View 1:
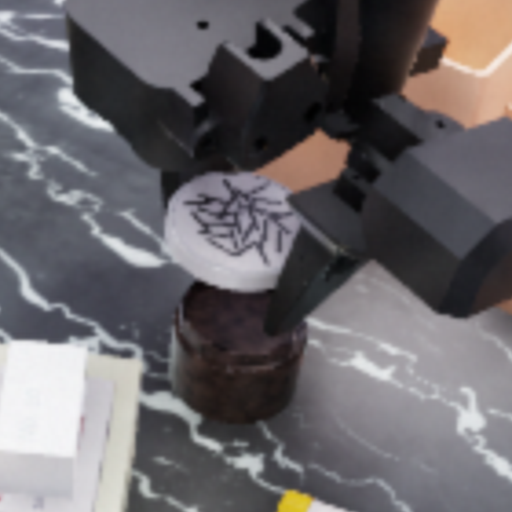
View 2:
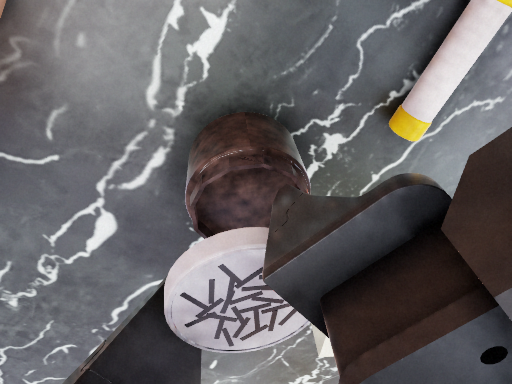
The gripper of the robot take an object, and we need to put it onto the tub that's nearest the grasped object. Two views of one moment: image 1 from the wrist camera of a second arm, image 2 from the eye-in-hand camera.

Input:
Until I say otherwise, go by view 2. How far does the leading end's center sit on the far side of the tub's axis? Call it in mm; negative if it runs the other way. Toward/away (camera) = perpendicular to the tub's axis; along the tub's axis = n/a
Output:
4

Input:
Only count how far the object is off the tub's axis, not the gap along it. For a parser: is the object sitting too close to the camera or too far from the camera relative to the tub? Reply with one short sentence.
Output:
It is too far from the camera.

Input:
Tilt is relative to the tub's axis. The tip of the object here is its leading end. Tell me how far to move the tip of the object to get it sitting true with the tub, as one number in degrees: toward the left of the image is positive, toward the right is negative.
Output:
-4°

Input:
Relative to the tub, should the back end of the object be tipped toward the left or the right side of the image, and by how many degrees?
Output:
Toward the left side, 4 degrees
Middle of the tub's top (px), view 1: [243, 310]
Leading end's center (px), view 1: [238, 238]
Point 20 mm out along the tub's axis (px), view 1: [250, 265]
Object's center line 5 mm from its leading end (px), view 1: [240, 227]
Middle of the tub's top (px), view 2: [250, 213]
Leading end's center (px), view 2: [244, 284]
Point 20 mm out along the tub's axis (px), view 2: [256, 255]
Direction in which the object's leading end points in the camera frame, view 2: [-0.16, -0.60, 0.78]
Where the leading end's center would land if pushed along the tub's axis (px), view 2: [238, 223]
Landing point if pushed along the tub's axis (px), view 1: [229, 300]
